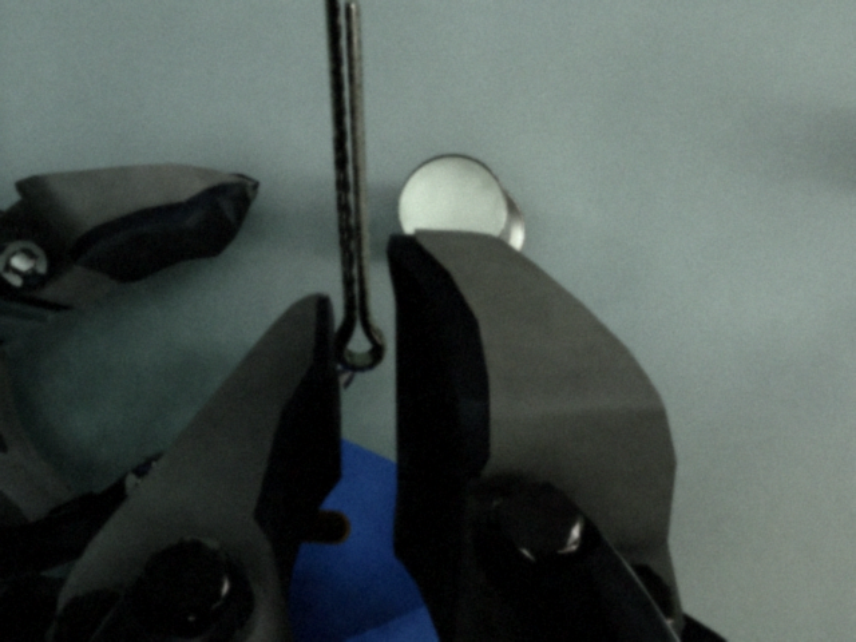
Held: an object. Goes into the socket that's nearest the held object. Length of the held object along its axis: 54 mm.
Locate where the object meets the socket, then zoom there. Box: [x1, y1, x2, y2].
[110, 122, 630, 642]
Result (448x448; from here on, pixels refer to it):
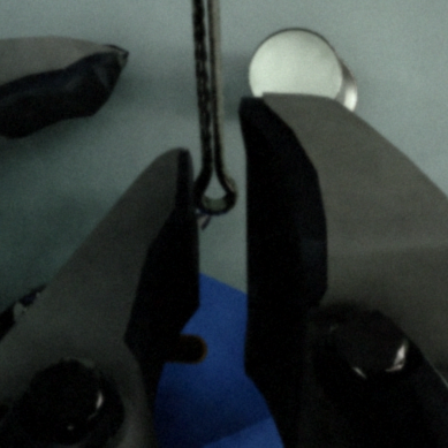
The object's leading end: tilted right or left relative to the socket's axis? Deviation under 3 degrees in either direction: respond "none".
right
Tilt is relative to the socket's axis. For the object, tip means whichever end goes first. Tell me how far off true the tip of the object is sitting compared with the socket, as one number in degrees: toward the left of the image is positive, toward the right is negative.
-10°
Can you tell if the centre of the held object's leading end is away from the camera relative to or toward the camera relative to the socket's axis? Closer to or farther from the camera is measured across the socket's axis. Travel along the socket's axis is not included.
toward
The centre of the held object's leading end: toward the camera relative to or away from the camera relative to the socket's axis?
toward
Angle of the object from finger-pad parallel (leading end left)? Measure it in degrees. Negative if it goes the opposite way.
+1
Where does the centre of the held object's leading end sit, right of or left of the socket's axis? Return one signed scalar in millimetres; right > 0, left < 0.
+3.7
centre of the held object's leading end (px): [216, 213]
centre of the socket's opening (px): [175, 347]
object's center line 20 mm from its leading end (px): [210, 107]
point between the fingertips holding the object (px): [213, 159]
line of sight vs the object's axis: 55 degrees
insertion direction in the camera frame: [-0.17, 0.83, 0.53]
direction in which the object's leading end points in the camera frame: [0.00, 0.85, 0.53]
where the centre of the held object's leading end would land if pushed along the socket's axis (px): [193, 355]
